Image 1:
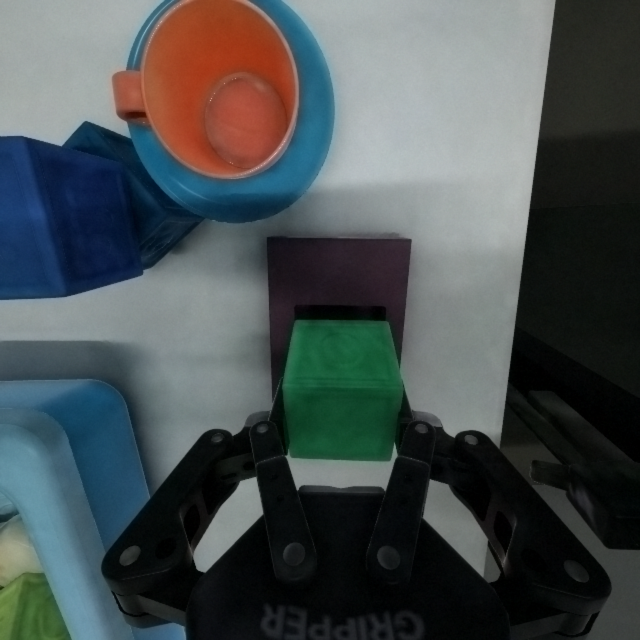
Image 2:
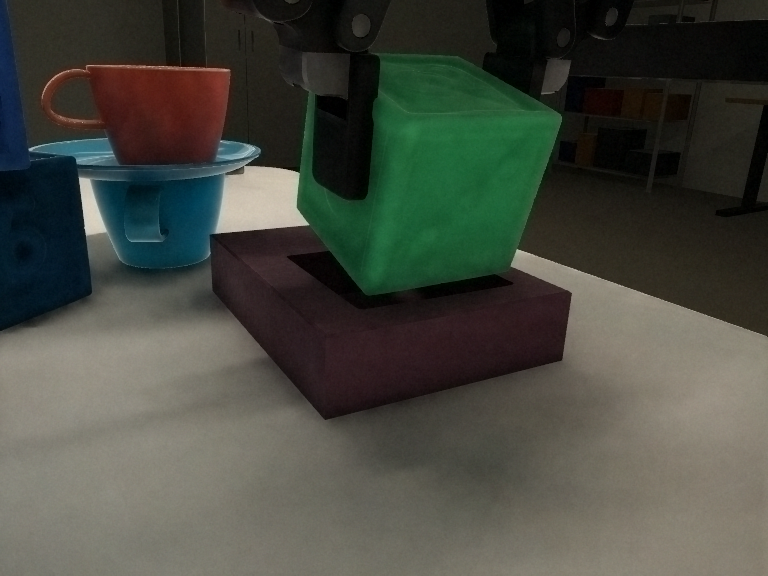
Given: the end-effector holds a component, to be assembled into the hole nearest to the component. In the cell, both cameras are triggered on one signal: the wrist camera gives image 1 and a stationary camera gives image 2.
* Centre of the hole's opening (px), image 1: (338, 348)
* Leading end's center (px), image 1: (340, 355)
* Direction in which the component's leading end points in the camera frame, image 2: [-0.17, 0.81, 0.56]
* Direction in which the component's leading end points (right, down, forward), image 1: [0.05, -0.55, 0.83]

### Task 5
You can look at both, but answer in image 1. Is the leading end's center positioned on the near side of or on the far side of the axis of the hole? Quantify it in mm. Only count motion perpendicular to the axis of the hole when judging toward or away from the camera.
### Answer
0.5 mm to the far side

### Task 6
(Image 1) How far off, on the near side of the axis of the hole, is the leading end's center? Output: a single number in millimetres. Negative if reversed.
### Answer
-0.5
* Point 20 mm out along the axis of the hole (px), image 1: (339, 361)
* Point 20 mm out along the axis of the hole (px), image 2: (398, 211)
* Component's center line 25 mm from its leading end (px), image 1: (340, 384)
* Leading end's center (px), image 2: (399, 240)

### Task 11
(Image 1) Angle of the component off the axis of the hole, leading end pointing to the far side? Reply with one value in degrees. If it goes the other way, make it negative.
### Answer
-17

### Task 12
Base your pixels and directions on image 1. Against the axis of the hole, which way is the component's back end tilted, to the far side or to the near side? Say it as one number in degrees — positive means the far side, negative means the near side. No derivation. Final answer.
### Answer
17
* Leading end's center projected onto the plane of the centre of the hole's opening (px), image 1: (340, 349)

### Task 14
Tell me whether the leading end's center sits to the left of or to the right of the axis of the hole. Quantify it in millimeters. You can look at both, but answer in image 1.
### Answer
0.7 mm right
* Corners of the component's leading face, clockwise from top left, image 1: (294, 318), (388, 319), (380, 388), (299, 386)
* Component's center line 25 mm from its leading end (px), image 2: (414, 171)
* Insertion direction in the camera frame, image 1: [0.04, -0.29, 0.96]
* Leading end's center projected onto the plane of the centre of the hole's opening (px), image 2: (398, 269)
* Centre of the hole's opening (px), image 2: (395, 269)

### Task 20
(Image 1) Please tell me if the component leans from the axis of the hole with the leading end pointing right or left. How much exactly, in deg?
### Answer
2 deg right

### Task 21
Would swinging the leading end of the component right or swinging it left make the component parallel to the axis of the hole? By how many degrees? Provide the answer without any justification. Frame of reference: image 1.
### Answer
2 deg left
